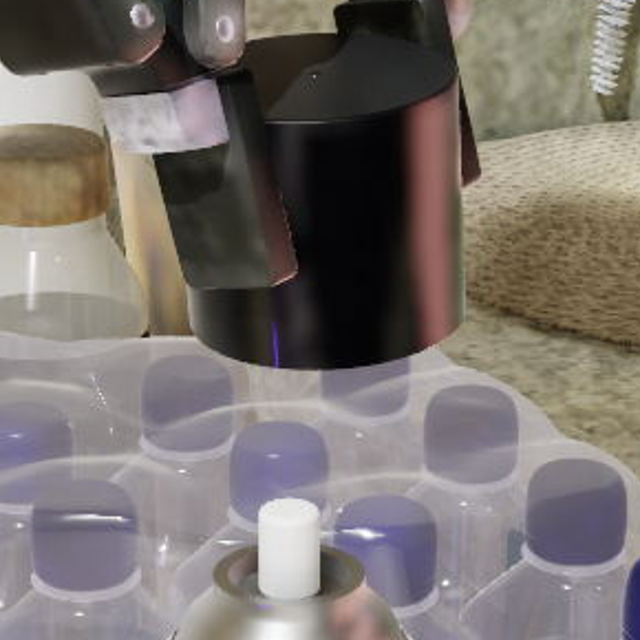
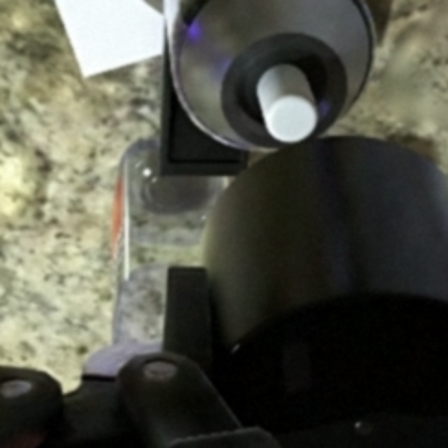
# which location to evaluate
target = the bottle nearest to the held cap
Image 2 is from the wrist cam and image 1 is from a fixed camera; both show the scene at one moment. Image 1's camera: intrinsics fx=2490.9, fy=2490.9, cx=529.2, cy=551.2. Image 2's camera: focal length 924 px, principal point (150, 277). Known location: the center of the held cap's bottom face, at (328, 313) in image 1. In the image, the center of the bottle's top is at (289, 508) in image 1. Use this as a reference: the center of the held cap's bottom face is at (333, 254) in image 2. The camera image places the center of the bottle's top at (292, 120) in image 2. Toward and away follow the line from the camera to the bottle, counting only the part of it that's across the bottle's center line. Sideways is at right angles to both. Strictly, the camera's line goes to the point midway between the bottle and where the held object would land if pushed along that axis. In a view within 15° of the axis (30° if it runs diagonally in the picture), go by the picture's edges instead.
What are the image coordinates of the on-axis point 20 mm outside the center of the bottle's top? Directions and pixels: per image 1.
(288, 412)

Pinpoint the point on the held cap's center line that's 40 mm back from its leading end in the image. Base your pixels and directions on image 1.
(316, 108)

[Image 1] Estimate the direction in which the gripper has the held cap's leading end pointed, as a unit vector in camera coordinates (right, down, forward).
[0.02, 0.88, 0.48]

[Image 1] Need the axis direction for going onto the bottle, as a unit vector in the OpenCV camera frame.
[-0.04, 0.91, 0.42]

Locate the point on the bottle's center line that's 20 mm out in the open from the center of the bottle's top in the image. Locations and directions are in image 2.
(307, 165)

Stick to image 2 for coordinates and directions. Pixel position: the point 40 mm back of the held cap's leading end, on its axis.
(358, 398)

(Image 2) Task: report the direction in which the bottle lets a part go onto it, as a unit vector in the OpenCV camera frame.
[-0.03, -0.60, 0.80]

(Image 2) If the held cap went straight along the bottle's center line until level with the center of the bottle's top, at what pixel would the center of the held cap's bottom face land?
(300, 150)

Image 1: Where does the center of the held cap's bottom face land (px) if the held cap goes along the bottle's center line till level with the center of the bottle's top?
(327, 513)

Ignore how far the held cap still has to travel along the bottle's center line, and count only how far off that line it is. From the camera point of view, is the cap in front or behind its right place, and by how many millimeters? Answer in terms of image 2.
Behind, 7.9 mm

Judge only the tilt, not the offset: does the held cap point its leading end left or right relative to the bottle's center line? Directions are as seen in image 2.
Right

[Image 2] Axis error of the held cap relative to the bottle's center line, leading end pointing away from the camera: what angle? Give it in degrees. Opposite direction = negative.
2

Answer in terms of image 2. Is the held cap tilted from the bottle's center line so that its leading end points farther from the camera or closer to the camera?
Farther

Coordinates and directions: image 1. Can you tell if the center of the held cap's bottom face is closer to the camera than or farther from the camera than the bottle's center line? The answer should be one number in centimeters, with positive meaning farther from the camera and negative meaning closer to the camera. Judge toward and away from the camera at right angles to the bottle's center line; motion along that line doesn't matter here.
-0.25

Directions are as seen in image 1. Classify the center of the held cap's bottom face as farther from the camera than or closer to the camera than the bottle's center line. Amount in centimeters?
Closer, 0.25 cm

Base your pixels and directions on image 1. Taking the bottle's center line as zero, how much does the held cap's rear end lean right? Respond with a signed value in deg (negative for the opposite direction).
-3
